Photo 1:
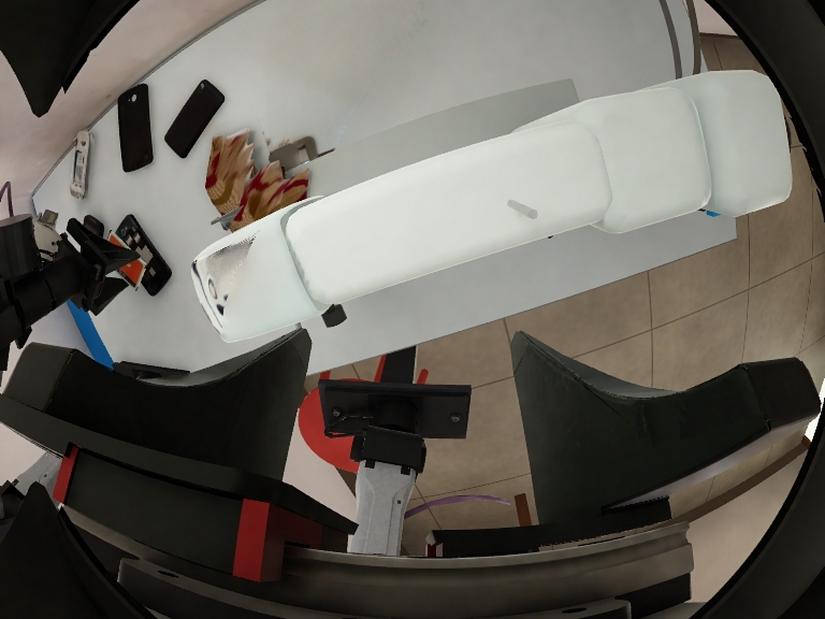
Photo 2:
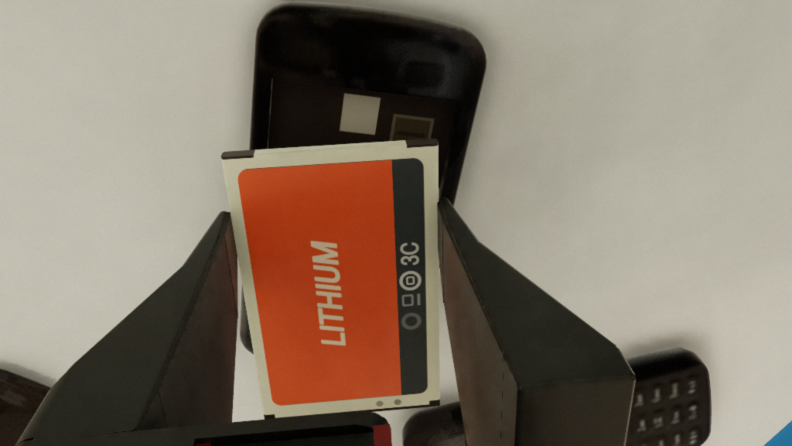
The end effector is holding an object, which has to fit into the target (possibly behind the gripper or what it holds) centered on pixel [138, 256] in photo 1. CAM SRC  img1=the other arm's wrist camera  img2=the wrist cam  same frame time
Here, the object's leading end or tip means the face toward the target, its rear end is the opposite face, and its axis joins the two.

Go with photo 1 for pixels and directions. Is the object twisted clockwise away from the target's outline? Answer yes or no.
No
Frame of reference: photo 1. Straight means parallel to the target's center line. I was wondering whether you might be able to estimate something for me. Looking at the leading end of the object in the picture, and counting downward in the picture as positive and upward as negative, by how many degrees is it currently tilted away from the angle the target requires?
-4°
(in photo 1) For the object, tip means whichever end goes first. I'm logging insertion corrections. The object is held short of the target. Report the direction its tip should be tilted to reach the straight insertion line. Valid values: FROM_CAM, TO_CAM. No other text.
TO_CAM
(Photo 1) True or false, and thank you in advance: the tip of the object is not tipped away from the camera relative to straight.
False
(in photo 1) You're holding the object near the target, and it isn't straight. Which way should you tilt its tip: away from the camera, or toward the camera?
toward
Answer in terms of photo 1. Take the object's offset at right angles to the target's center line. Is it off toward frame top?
Yes
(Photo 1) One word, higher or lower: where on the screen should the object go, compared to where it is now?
lower
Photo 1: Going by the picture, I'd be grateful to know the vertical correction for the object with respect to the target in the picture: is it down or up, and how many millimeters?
Down, 4.3 mm
